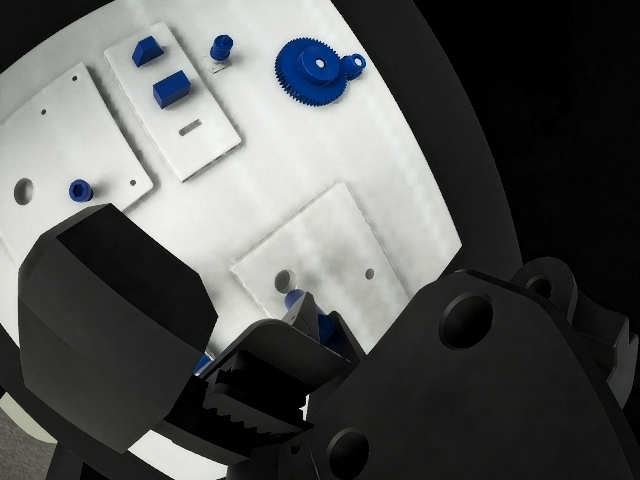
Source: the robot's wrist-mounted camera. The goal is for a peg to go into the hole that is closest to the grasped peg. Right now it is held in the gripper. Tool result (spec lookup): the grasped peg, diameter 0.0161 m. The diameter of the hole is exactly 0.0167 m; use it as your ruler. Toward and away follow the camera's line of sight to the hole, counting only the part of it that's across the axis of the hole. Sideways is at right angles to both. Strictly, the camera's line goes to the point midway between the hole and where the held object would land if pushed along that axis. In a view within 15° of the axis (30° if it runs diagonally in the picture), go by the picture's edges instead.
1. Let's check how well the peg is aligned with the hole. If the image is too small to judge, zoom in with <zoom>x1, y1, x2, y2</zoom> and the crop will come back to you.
<zoom>250, 250, 350, 350</zoom>
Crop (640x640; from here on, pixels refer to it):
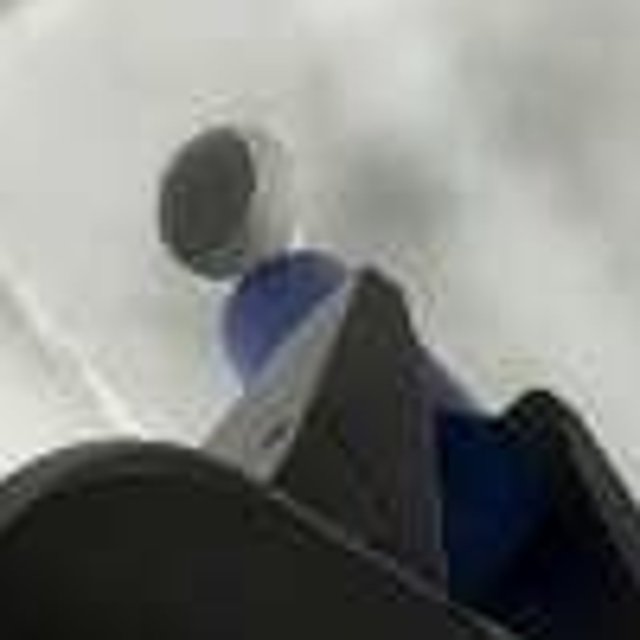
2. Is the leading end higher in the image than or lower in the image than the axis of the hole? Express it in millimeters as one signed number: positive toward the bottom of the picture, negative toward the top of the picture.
8.4
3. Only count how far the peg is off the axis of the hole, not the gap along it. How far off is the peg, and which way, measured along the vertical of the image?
8.4 mm toward the bottom
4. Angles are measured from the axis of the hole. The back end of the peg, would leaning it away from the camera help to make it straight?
Yes
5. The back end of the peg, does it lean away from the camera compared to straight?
No
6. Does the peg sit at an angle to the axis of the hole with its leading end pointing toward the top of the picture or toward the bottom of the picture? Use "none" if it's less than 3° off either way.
Up
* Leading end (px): [298, 327]
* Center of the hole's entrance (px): [232, 203]
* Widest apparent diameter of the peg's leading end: 160 px
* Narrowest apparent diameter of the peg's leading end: 149 px
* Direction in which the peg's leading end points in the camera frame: [-0.29, -0.09, 0.95]
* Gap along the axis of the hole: 18.3 mm
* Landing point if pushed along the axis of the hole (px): [229, 288]
